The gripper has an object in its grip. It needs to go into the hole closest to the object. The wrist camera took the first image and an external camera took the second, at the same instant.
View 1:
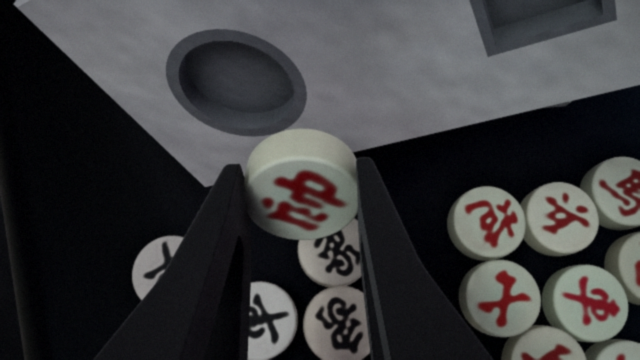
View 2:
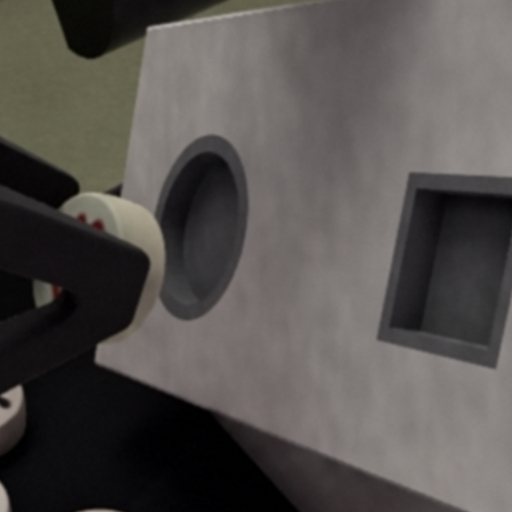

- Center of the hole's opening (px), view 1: [236, 88]
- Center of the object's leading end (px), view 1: [302, 171]
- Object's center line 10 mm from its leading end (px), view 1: [302, 201]
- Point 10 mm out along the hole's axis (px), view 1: [228, 115]
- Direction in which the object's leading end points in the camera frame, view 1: [-0.01, -0.68, 0.73]
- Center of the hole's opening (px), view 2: [196, 228]
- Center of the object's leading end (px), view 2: [119, 274]
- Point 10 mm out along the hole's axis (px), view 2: [153, 222]
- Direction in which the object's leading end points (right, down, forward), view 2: [0.82, 0.12, 0.57]
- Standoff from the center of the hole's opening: 25.3 mm
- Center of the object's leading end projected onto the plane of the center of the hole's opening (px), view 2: [235, 289]
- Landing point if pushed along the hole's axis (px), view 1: [316, 96]
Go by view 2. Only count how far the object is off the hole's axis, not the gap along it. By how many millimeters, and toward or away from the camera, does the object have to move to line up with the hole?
18.6 mm away from the camera.
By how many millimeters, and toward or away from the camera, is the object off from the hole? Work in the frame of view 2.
18.6 mm toward the camera.
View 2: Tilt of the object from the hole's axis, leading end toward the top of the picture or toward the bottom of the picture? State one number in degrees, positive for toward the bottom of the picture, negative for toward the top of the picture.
5.1
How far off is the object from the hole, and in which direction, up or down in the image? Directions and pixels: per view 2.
10.8 mm down
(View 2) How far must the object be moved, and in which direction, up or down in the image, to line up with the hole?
10.8 mm up
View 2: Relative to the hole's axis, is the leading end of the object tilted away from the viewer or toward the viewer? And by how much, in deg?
Away, 11.4°
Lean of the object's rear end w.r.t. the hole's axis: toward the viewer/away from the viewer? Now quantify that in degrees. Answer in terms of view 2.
Toward, 11.4°
